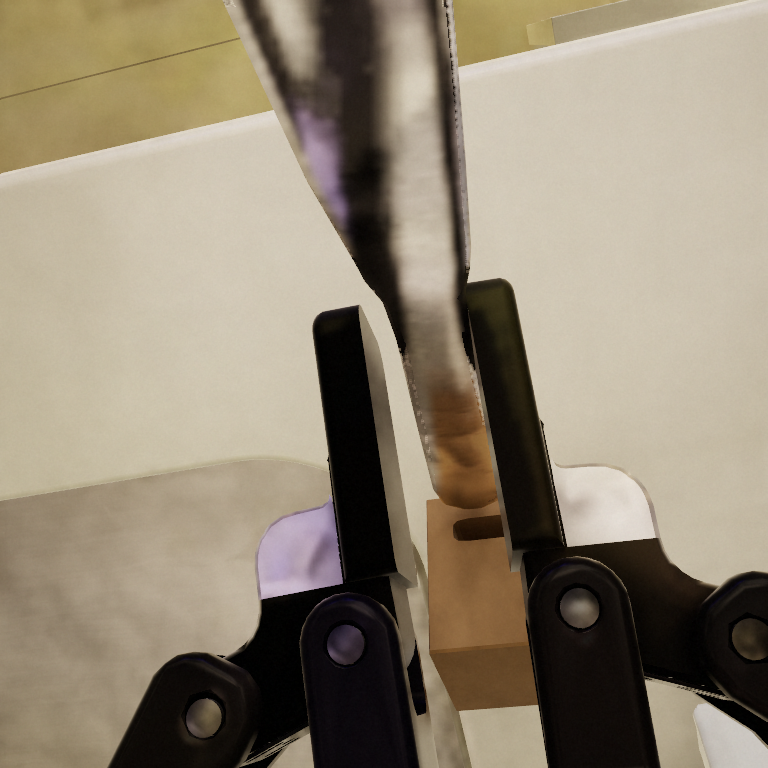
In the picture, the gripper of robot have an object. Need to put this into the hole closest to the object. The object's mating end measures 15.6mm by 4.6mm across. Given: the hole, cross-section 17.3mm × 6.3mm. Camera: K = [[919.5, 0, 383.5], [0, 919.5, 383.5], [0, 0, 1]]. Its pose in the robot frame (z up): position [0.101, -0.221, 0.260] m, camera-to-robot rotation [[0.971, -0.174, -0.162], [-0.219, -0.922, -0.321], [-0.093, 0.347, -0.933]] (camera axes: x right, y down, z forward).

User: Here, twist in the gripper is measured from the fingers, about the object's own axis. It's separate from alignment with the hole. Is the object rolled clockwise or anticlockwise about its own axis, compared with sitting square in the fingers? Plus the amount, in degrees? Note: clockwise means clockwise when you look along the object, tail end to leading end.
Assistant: 3 deg clockwise
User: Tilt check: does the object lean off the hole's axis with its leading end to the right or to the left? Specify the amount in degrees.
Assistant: 1 deg left
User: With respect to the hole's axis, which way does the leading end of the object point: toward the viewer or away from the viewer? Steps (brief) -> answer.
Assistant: If it were straight, the object would be seen about 34° from end-on
It's seen about 15° from end-on
Its tail end leans 34 - 15 = 19° toward the viewer, so its leading end points away from the viewer
Final answer: Away
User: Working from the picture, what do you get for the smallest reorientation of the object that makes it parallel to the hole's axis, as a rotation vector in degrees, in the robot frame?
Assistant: [-18, -2, 3]
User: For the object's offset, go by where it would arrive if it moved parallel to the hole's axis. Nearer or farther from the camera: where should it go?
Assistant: nearer
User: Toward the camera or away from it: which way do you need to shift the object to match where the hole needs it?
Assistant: Toward
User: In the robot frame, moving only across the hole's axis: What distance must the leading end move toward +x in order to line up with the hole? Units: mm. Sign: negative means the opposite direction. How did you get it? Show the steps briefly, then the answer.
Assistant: Move to the right ≈ 1.9 mm, along [0.99, 0.08, -0.13]
Move away from the viewer ≈ -5.4 mm, along [-0.15, 0.49, -0.86]
x: 1.9 × 0.99 + -5.4 × -0.15 = 2.7 mm
Final answer: 2.7
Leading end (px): x=472, y=502
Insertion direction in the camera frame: [0.24, 0.63, 0.74]
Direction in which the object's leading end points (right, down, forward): [0.15, 0.37, 0.92]
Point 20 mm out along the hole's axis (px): x=474, y=481
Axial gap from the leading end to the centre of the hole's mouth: 3.9 mm
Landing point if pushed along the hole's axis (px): x=475, y=511
